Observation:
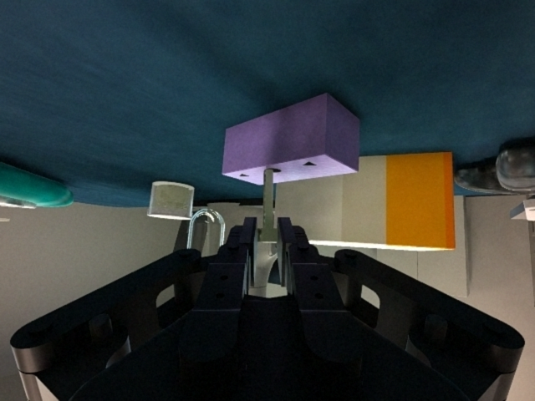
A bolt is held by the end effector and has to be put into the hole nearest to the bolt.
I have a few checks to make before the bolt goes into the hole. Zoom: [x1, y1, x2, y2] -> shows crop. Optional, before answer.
[210, 140, 310, 240]
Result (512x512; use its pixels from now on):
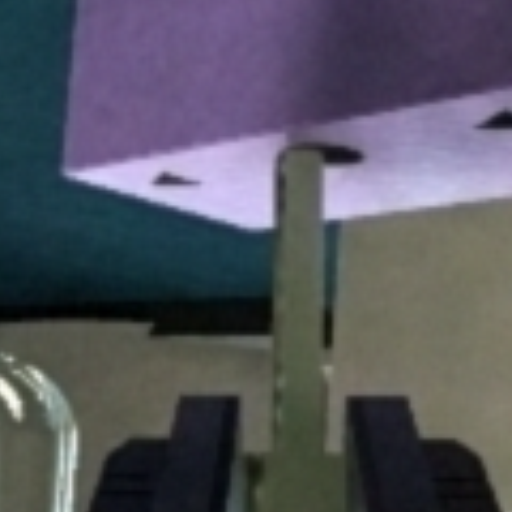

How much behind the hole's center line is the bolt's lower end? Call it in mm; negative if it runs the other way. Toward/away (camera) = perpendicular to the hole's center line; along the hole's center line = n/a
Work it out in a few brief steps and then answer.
Leading end at (299, 154), hole at (323, 155)
Gap along the axis ≈ 0.9 mm
Pushed straight in, it lands at (299, 147)
Its miss has a component of 6.4 px toward the viewer
Scale that way ≈ 2.3 px/mm
Offset = 6.4 / 2.3 = 2.8 mm
So: -2.8

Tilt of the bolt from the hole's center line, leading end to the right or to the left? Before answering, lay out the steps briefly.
Leading end at (299, 154)
30 mm back along its center line: (296, 417)
If it were straight, that would be at (281, 417)
The difference has a component of 15.0 px to the right
At about 9.0 px/mm, that's 15.0 / 9.0 = 1.7 mm
Its back end leans asin(1.7 / 30) = 3° that way, so its leading end points to the left
So: Left
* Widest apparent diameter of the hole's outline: 81 px
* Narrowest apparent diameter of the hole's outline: 22 px
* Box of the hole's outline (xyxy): [283, 143, 364, 165]
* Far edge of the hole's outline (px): (322, 165)
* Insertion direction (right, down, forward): [0.07, -0.99, 0.16]
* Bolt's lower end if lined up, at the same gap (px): (323, 162)
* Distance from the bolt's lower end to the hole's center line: 4.0 mm
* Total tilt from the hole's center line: 4°
